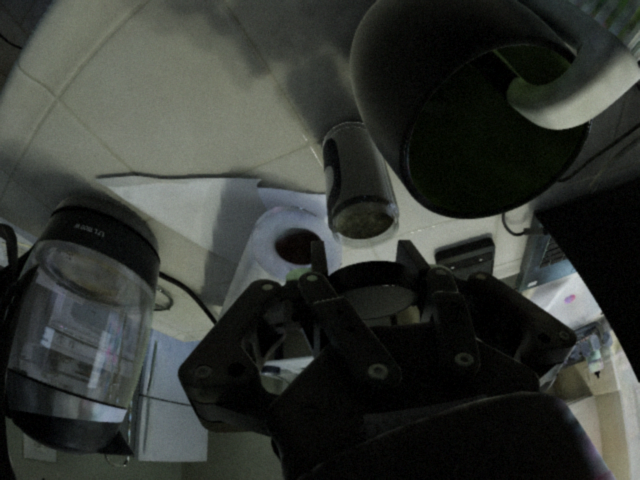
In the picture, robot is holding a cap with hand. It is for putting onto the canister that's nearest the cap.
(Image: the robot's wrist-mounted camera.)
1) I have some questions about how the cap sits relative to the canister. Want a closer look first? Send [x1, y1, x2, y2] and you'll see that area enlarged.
[240, 140, 450, 350]
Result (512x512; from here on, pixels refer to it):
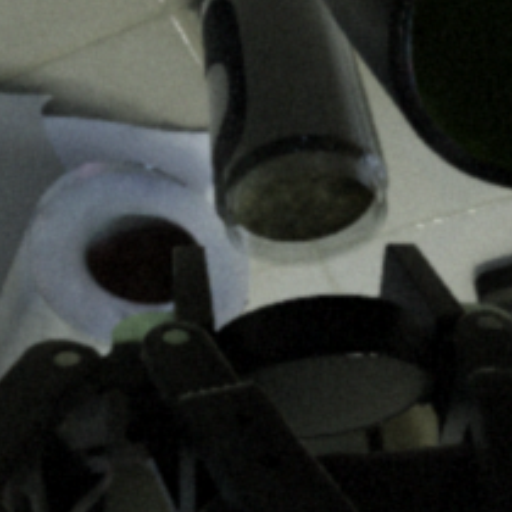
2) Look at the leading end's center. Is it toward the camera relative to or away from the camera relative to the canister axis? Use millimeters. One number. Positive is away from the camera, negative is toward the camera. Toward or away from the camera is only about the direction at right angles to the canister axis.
-8.0
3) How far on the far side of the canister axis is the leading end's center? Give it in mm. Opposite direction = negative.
-8.0
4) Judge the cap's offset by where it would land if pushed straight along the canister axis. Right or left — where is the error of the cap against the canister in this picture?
Left
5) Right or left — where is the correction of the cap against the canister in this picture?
Right
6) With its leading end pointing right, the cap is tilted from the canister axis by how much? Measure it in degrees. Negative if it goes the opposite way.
0
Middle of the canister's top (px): [304, 203]
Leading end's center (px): [313, 349]
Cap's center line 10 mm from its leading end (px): [318, 394]
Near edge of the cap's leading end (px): [304, 295]
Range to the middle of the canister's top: 17.9 cm
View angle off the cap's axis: 65°
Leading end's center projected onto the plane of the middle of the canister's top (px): [289, 185]
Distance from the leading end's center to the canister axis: 8.4 mm
